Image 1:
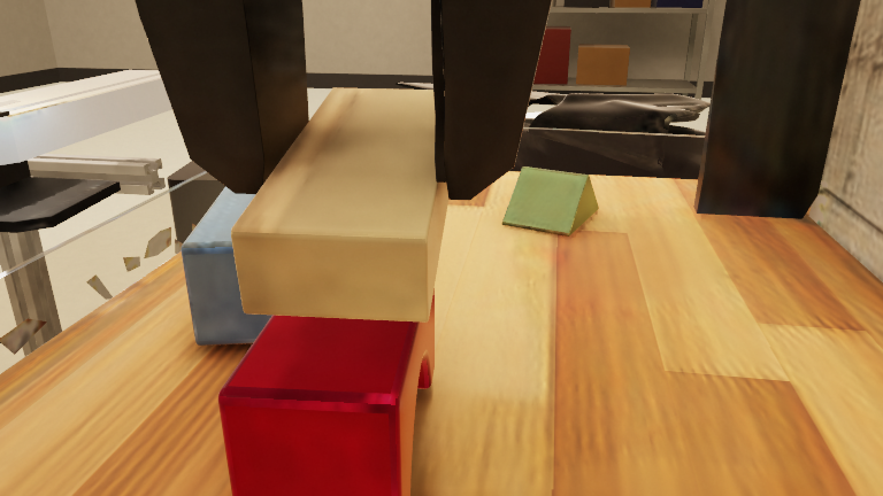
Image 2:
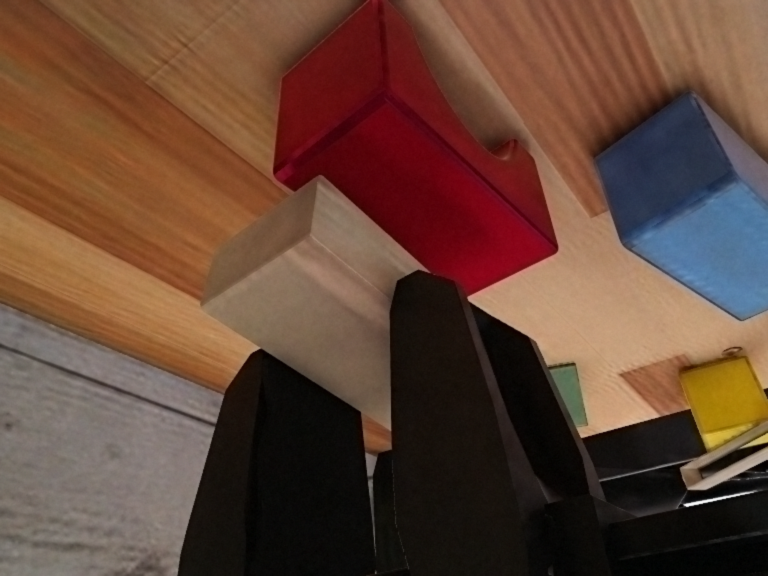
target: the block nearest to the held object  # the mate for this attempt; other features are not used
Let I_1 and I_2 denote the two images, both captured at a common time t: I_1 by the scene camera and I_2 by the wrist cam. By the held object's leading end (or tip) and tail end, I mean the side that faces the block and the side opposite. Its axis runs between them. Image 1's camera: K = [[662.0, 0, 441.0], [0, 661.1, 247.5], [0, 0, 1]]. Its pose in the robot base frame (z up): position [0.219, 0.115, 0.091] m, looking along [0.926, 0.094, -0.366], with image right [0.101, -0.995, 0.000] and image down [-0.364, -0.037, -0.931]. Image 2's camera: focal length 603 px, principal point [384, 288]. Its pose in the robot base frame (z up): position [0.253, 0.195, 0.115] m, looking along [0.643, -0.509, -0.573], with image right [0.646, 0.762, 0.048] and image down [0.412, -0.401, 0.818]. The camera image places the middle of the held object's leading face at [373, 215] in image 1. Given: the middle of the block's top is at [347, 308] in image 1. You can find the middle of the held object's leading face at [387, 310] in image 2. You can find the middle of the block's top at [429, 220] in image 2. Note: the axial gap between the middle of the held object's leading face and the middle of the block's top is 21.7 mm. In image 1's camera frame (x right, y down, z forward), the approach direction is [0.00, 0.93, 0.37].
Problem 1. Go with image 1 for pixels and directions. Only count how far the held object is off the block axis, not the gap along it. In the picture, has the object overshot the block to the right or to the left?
It has overshot to the right.
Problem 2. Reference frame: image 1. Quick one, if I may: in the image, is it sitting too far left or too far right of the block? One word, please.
right
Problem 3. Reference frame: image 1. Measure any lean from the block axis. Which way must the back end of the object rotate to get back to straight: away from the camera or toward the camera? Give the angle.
Away from the camera, 10°
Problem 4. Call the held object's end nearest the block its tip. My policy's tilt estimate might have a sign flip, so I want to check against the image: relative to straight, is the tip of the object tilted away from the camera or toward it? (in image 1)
The tip is tilted away from the camera.
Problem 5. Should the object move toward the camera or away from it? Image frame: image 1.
away
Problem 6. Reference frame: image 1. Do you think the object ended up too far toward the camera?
Yes
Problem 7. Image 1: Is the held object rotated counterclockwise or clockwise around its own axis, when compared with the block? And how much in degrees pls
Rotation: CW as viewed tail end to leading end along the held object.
0°
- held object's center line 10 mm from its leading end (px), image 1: [369, 162]
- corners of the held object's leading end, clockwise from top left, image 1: [338, 146], [457, 150], [428, 325], [243, 316]
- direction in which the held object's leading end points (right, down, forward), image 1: [0.01, 0.85, 0.52]
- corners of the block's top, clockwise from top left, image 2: [268, 179], [386, 88], [563, 254], [457, 305]
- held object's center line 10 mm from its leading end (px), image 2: [383, 354]
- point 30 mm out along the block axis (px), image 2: [445, 348]
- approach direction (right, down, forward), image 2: [-0.05, -0.82, 0.57]
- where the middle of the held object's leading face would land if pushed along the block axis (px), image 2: [382, 221]
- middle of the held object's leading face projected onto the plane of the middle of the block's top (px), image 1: [377, 326]
